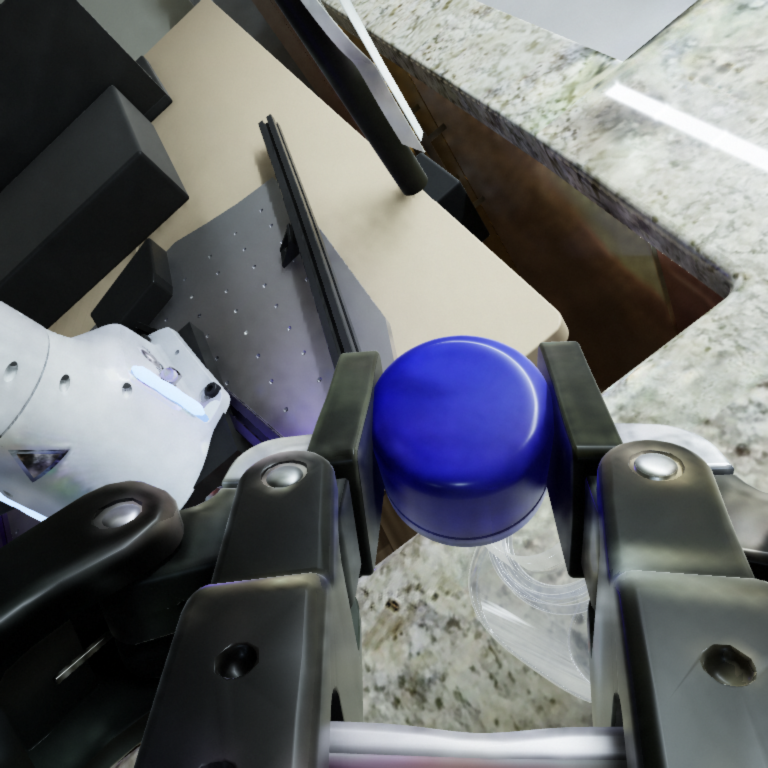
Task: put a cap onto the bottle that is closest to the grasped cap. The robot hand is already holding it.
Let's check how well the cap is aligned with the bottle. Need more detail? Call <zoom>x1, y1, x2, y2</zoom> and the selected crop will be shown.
<zoom>300, 370, 610, 680</zoom>
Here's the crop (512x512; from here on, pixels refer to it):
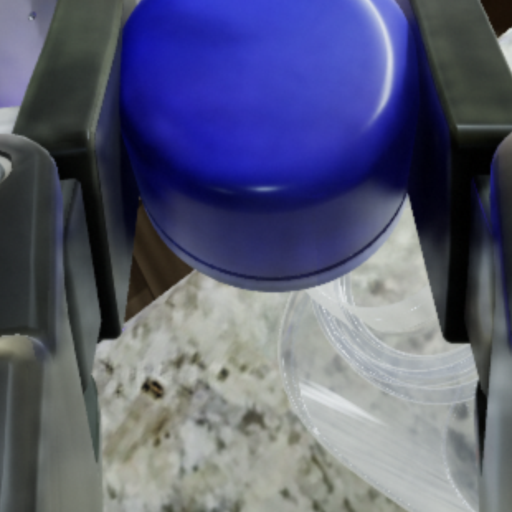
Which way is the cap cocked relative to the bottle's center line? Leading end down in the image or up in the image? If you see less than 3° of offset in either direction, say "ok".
ok
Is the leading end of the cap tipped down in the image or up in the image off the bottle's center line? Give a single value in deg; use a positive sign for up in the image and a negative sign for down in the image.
-1
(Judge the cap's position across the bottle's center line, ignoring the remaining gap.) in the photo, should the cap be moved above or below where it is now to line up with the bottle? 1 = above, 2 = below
1
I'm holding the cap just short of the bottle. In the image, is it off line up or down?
down
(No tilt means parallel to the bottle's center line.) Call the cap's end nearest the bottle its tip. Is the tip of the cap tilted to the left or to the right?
The tip is tilted to the left.
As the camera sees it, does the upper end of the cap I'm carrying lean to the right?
Yes
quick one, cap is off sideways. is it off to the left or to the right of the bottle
to the left
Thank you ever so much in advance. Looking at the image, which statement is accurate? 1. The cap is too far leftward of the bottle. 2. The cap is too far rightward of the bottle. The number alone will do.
1
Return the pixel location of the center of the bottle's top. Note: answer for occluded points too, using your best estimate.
[372, 228]
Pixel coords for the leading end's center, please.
[271, 161]
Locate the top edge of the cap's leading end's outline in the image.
[262, 47]
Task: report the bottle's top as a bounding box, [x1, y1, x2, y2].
[286, 142, 465, 320]
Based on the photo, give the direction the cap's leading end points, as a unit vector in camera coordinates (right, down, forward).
[0.15, 0.56, 0.82]
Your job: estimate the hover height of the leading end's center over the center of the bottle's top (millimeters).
31 mm
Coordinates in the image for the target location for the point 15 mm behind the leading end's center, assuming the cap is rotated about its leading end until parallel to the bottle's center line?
[213, 106]
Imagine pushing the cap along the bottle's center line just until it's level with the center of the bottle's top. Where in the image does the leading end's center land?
[362, 246]
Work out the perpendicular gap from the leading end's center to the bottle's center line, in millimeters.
3 mm
